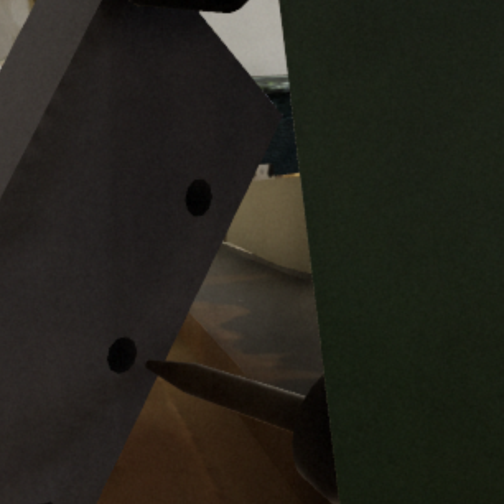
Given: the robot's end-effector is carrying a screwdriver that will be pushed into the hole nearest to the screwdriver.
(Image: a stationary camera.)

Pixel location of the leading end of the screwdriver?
[149, 364]
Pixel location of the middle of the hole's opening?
[122, 355]
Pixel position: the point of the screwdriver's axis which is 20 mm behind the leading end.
[225, 390]
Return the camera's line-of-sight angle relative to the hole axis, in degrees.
41.1
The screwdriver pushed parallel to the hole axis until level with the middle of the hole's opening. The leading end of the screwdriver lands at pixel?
[145, 363]
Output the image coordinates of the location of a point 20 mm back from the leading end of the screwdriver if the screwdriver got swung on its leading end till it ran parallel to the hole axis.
[225, 391]
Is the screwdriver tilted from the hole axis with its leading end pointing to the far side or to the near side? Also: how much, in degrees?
0.6° to the far side
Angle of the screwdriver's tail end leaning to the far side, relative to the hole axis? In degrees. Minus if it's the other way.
-0.6
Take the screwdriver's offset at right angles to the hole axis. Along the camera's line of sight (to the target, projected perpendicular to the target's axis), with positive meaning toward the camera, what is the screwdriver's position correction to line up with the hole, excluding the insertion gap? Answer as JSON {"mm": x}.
{"mm": 6.4}
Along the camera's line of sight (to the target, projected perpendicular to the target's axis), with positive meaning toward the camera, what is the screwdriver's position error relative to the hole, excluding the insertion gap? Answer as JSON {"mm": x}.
{"mm": -6.4}
